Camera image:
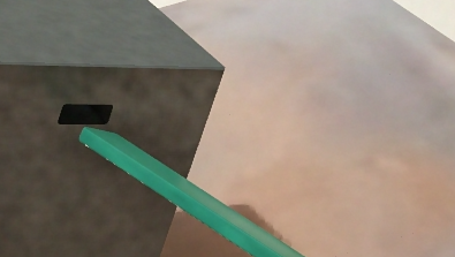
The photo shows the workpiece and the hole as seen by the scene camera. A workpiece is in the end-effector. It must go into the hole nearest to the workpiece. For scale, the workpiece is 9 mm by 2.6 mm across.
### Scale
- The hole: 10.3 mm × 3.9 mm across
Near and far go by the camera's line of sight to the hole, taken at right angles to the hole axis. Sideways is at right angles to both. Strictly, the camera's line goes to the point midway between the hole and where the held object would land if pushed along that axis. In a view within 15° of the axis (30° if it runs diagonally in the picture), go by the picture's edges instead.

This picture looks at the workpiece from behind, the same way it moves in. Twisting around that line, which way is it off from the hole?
Clockwise.
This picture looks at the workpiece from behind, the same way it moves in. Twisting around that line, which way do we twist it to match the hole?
Counterclockwise.
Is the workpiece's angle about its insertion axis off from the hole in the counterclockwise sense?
No.
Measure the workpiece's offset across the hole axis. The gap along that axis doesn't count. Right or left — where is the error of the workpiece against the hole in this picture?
Left
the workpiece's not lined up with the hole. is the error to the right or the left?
to the left
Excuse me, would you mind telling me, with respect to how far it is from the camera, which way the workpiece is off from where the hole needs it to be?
Too far from the camera
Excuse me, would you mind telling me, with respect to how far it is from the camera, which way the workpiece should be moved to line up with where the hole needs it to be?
Nearer the camera
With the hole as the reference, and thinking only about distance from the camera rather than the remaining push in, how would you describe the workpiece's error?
Further from the camera than the target
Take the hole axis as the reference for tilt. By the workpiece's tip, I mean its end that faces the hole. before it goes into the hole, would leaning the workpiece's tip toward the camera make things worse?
yes
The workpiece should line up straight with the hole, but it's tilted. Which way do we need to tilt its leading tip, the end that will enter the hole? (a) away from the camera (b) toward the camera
a
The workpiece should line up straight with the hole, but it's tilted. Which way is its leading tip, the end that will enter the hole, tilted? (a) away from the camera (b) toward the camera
b
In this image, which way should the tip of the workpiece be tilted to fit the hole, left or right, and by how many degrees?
Right, 10.1 degrees
